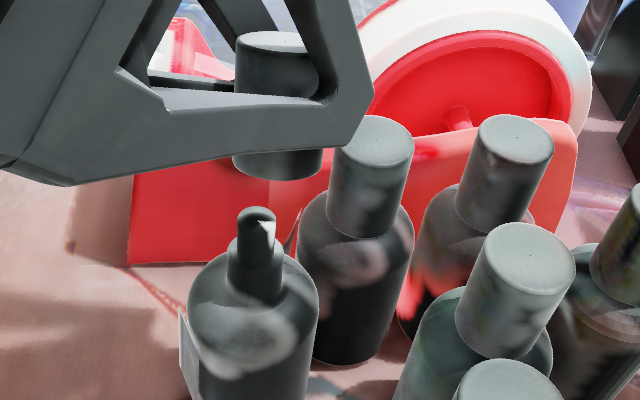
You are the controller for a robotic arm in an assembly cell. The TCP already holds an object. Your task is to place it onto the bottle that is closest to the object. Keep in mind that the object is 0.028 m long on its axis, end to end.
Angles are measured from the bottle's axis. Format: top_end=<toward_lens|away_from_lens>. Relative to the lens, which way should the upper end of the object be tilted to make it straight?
top_end=toward_lens
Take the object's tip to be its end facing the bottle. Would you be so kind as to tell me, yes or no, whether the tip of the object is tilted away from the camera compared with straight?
No
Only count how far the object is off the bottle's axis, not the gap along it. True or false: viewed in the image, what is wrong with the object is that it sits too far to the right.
True
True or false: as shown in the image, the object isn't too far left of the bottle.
True
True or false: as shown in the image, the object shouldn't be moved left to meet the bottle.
False
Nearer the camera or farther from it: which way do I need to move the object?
Nearer the camera.
